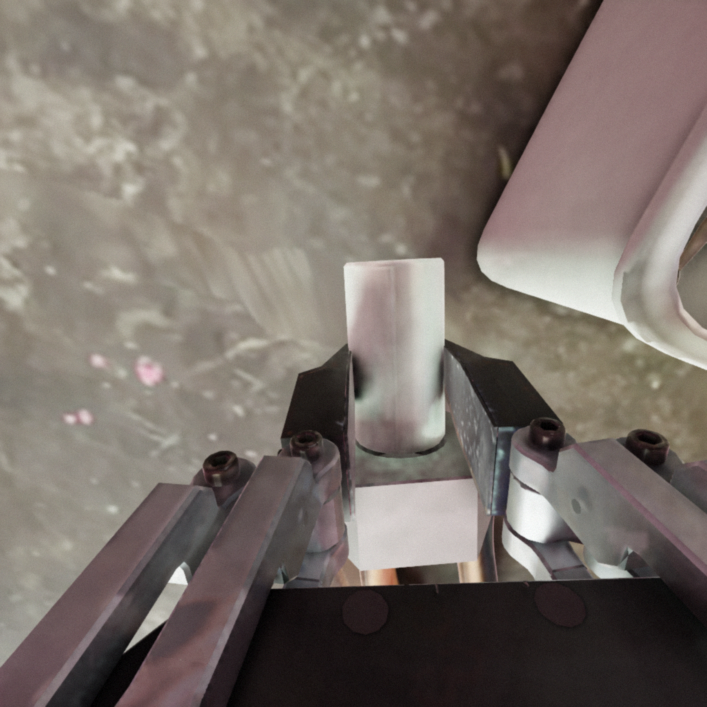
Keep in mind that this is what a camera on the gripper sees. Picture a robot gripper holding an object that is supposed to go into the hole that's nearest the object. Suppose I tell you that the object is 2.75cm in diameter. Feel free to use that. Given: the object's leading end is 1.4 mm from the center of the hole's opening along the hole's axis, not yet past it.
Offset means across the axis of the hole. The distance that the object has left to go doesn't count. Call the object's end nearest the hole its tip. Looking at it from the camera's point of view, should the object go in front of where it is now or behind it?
behind
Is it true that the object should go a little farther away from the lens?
Yes
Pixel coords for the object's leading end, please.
[398, 434]
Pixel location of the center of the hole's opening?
[399, 436]
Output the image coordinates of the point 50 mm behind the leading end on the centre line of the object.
[393, 266]
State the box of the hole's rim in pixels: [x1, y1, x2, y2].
[353, 419, 447, 458]
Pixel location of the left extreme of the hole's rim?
[353, 437]
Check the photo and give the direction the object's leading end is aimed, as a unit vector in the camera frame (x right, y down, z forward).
[0.05, 0.97, 0.22]
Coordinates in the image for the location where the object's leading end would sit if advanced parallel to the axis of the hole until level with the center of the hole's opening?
[398, 438]
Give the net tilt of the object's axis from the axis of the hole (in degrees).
0 deg
